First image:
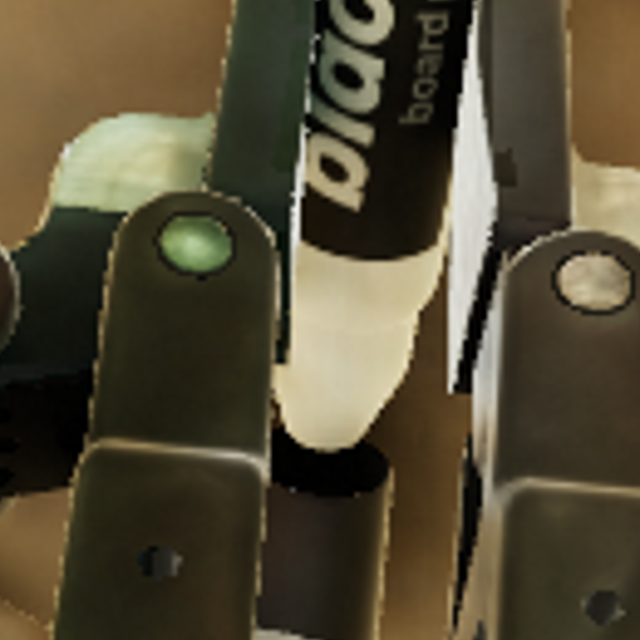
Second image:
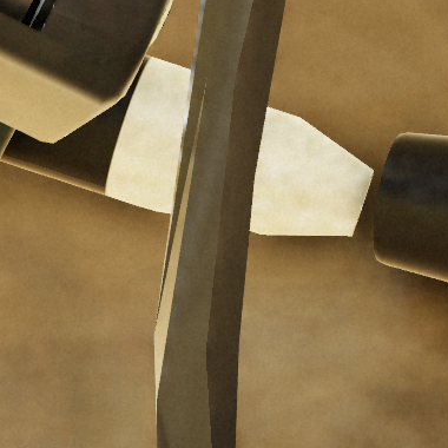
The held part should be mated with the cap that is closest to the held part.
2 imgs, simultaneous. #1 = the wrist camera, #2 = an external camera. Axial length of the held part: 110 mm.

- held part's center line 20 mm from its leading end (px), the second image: [199, 149]
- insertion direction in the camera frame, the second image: [0.92, 0.17, -0.36]
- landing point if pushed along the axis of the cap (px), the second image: [393, 208]
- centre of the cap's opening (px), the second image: [392, 197]
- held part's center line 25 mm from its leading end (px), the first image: [356, 236]
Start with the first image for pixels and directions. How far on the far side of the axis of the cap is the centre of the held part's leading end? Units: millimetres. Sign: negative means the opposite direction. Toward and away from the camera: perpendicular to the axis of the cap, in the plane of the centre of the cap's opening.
2
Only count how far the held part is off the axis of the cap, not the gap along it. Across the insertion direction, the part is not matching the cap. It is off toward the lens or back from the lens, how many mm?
Back from the lens, 2 mm.
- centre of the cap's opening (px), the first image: [317, 462]
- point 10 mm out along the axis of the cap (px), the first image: [332, 379]
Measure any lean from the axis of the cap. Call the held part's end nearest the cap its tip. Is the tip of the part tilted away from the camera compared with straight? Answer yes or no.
yes
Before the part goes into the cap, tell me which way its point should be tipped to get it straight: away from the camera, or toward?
Toward
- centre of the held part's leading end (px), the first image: [324, 424]
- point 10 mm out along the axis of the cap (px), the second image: [308, 182]
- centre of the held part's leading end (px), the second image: [363, 203]
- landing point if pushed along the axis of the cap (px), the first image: [318, 453]
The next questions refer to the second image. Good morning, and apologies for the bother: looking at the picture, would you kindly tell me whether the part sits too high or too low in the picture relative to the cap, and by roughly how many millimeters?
Too low, by 1 mm
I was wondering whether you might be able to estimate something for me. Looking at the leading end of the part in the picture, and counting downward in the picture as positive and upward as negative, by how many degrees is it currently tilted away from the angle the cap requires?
+8°
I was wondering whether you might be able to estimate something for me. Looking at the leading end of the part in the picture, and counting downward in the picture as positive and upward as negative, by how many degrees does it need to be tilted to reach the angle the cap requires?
-8°
